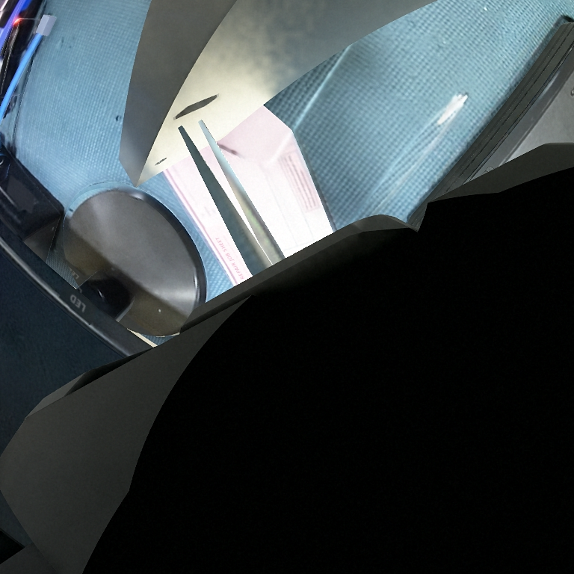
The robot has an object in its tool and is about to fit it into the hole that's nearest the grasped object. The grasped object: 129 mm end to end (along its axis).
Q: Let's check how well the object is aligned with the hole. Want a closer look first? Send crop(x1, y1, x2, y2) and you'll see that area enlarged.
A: crop(120, 70, 270, 220)
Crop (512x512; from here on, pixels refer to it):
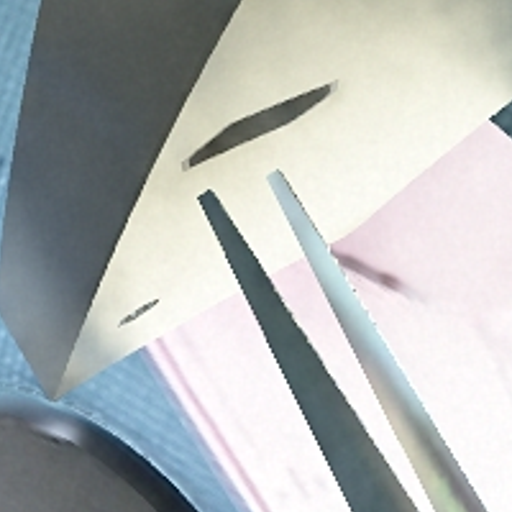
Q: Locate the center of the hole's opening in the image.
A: (260, 123)
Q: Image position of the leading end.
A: (238, 182)
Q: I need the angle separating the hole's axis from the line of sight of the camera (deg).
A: 75
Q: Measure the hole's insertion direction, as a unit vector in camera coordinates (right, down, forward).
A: [-0.46, -0.79, -0.41]
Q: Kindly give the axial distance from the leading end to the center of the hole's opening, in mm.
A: 4.2
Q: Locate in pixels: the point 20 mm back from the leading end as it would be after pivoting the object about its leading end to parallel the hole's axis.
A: (338, 351)
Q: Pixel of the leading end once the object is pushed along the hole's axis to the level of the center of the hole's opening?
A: (218, 148)
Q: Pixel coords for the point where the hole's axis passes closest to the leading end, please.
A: (280, 157)
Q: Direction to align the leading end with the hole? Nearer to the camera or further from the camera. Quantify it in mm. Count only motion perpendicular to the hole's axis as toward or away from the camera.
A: 0.0 mm
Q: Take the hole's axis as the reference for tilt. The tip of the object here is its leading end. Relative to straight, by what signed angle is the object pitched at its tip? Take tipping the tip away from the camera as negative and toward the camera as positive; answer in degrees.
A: -14°
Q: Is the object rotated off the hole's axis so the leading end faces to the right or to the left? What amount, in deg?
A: 0°
